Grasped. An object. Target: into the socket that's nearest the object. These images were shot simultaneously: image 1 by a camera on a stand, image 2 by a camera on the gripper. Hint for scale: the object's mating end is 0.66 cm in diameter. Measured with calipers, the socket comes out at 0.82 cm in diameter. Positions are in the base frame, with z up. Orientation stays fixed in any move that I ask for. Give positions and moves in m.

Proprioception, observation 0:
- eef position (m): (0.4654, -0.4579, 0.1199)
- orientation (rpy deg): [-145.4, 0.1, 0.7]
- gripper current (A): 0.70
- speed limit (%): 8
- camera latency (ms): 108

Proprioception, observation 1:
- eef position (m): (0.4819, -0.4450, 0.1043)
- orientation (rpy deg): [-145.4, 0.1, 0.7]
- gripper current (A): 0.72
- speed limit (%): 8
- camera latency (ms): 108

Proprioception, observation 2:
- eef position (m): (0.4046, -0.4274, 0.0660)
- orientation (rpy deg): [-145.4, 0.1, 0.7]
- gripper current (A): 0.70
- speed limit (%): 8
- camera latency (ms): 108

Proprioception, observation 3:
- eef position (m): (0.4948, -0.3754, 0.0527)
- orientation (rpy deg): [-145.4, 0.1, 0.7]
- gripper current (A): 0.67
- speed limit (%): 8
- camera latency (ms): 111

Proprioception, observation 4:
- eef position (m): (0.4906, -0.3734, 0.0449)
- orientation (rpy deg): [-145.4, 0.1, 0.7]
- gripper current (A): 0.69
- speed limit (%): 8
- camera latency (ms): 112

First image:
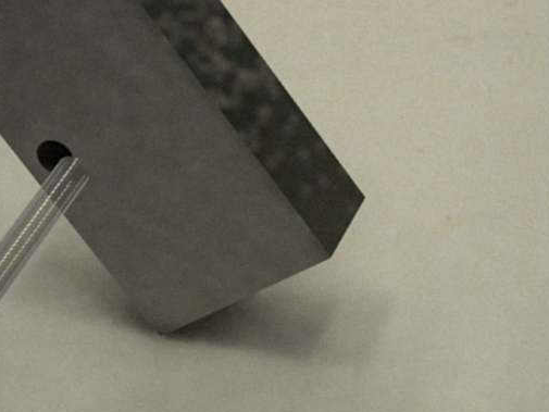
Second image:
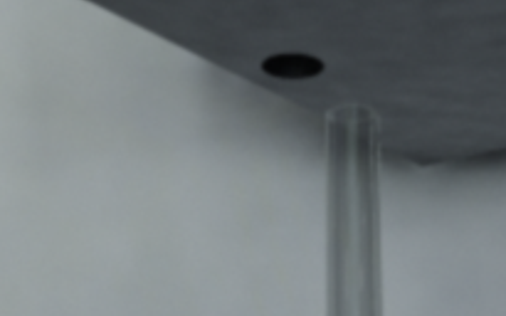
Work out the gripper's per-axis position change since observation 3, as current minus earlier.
(-0.0042, 0.0020, -0.0078)
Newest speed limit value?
8%
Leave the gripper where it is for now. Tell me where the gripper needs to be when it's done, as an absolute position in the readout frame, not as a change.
(0.4906, -0.3734, 0.0449)
